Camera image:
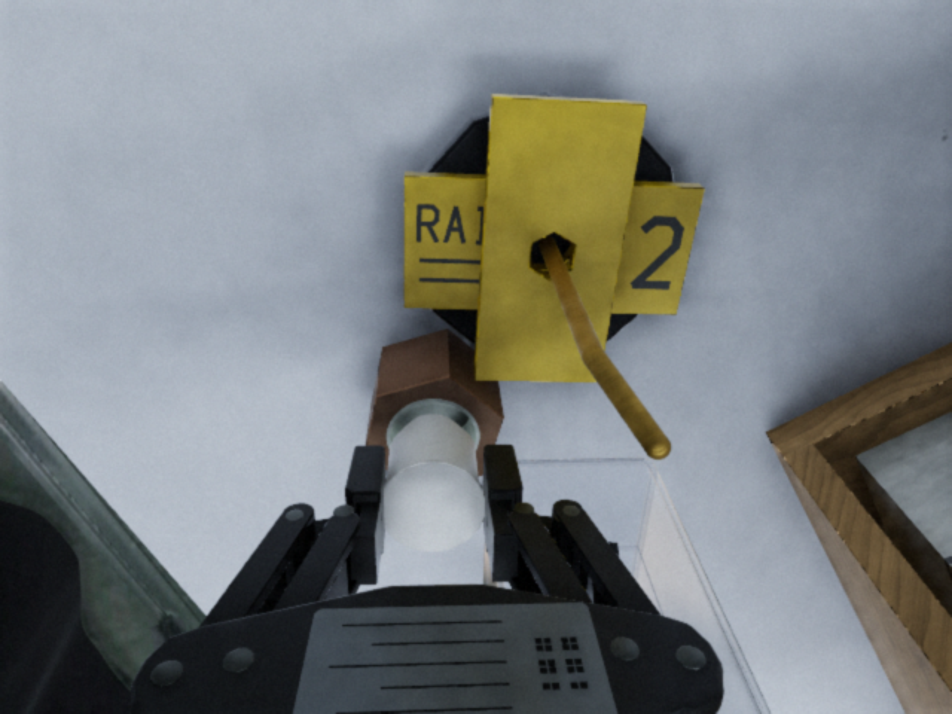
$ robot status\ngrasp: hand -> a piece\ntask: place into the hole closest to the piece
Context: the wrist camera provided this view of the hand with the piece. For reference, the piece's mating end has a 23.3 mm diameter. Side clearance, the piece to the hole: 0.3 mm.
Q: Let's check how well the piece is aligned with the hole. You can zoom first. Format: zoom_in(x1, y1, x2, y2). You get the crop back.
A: zoom_in(320, 360, 540, 580)
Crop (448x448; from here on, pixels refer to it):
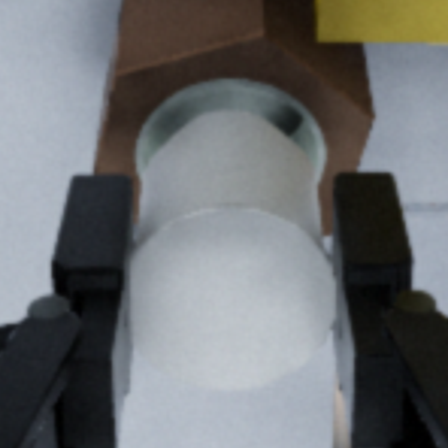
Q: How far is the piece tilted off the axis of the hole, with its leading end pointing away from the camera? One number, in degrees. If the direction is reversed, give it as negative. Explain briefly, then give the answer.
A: If it were straight, the piece would be seen about 38° from end-on
It's seen about 31° from end-on
Its back end leans 38 - 31 = 7° nearer to the camera, so its leading end points further from the camera
Answer: +7
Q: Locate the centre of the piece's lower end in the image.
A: (229, 187)
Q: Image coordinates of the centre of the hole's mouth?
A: (230, 158)
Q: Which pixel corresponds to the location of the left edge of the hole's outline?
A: (143, 158)
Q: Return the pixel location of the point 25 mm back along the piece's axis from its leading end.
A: (229, 297)
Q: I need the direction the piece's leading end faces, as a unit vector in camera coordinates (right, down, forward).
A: [-0.06, -0.39, 0.92]
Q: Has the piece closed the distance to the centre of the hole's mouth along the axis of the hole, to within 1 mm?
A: No
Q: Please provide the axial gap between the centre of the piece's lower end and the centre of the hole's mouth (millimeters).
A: 6.0 mm
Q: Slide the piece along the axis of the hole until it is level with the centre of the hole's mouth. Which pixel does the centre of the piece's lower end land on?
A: (229, 160)
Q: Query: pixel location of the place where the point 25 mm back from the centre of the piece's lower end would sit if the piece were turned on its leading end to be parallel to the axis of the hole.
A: (229, 318)
